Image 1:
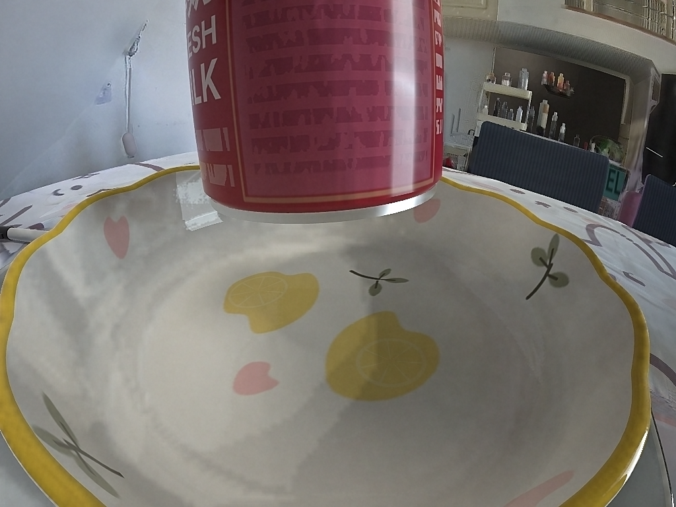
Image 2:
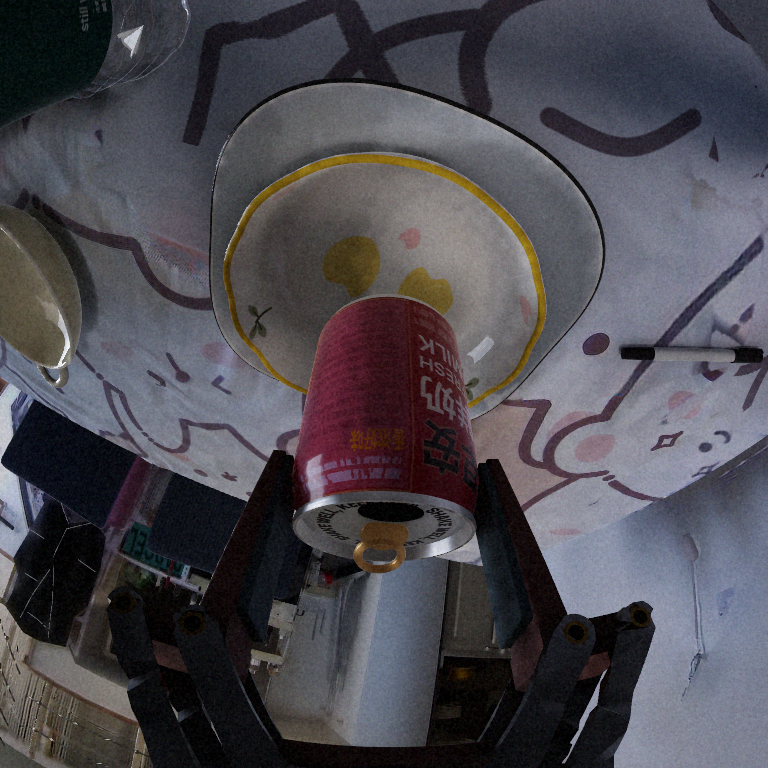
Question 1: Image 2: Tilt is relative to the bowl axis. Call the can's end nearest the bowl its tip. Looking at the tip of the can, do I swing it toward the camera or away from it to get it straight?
Toward
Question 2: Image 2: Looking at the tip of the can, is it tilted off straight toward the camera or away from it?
Away
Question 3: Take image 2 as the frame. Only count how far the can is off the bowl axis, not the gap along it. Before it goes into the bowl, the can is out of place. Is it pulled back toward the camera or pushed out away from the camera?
Pushed out
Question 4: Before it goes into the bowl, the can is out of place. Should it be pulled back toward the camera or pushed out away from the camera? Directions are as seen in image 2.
Pulled back
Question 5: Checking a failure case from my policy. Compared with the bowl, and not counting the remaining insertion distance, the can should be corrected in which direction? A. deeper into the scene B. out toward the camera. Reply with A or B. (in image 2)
B
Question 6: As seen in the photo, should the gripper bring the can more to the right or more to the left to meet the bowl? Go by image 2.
It should bring it more to the left.
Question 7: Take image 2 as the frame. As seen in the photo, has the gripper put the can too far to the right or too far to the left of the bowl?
It has put it too far to the right.
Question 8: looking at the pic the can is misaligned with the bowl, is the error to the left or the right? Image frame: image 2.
to the right
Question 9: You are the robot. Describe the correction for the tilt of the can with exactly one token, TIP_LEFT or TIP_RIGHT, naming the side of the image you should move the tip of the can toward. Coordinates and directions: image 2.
TIP_RIGHT
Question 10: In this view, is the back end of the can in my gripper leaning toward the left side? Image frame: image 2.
No
